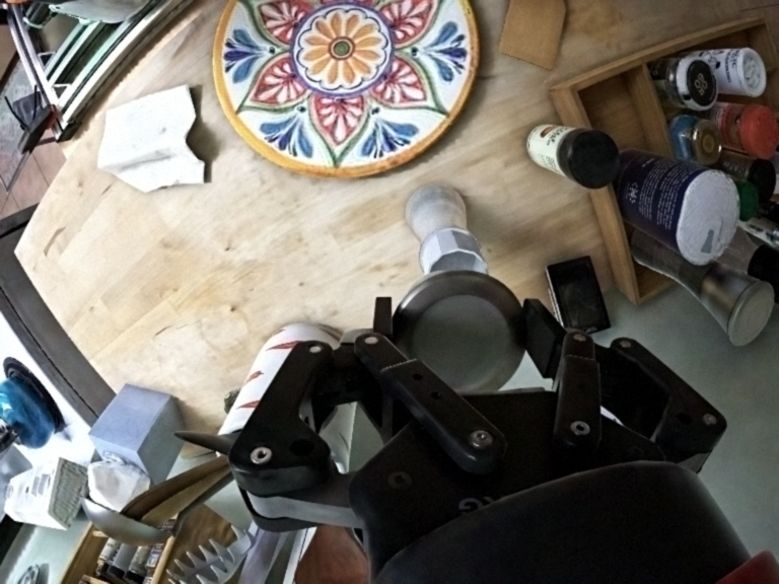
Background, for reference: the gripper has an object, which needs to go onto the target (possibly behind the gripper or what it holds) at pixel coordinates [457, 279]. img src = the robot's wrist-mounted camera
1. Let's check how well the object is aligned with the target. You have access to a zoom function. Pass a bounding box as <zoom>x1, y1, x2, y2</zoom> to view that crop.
<zoom>300, 210, 530, 440</zoom>
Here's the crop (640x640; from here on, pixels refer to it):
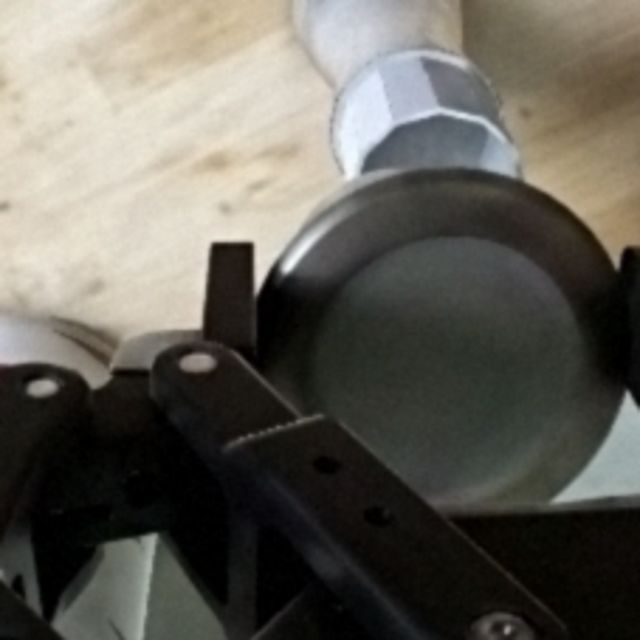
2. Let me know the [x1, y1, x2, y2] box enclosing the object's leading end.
[287, 167, 502, 379]
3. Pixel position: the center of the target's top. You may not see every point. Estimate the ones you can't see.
(438, 192)
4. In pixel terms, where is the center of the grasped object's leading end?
(396, 276)
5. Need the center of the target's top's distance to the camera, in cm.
24.1 cm
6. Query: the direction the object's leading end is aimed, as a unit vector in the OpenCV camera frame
[0.01, -0.20, 0.98]
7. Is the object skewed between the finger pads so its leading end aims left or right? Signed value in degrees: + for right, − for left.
1
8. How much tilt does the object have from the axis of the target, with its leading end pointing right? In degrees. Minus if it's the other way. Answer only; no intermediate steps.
-5
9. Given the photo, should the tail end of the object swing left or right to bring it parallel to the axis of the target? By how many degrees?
left, 5°
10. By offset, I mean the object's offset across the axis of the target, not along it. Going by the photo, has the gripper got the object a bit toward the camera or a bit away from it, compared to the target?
A bit away from the camera, 6 mm.
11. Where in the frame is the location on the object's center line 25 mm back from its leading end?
(413, 307)
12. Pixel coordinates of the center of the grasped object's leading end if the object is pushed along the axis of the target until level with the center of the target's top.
(387, 229)
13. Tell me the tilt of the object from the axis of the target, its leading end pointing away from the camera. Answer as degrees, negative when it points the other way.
14
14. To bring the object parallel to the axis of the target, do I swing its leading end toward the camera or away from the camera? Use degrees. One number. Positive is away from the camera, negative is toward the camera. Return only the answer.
-14
